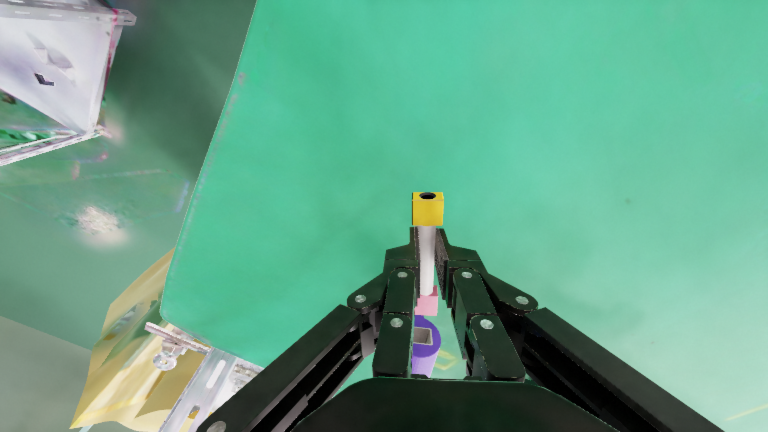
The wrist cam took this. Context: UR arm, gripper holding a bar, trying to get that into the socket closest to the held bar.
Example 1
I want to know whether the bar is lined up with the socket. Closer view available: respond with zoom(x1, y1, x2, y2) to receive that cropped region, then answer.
zoom(350, 220, 490, 360)
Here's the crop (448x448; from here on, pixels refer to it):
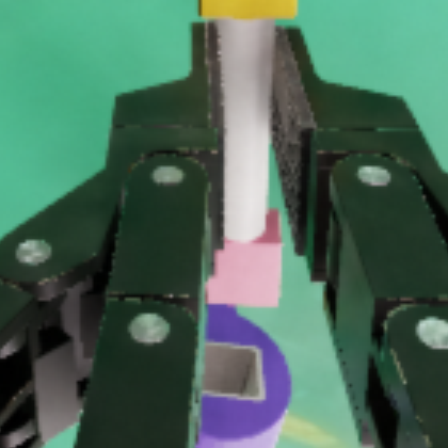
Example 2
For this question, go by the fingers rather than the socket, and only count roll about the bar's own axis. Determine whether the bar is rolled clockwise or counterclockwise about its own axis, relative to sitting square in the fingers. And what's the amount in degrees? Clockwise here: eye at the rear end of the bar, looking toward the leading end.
Clockwise, 2°
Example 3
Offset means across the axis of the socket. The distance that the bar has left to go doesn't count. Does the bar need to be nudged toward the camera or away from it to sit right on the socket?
Away from it
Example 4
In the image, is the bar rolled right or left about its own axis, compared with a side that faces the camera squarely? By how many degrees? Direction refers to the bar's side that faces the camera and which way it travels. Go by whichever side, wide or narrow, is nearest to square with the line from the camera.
Right, 2°
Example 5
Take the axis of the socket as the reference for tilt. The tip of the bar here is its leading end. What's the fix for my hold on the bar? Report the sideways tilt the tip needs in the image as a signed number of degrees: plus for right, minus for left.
-9°
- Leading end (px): (237, 287)
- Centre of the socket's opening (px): (217, 368)
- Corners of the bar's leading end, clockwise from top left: (199, 267), (275, 270), (278, 309), (198, 305)
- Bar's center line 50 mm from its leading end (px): (243, 90)
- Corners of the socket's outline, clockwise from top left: (176, 340), (255, 349), (259, 397), (176, 387)
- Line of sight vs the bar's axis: 42°
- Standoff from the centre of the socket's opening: 29 mm
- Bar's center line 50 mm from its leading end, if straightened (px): (286, 96)
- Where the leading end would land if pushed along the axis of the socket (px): (215, 376)
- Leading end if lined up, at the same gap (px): (239, 279)
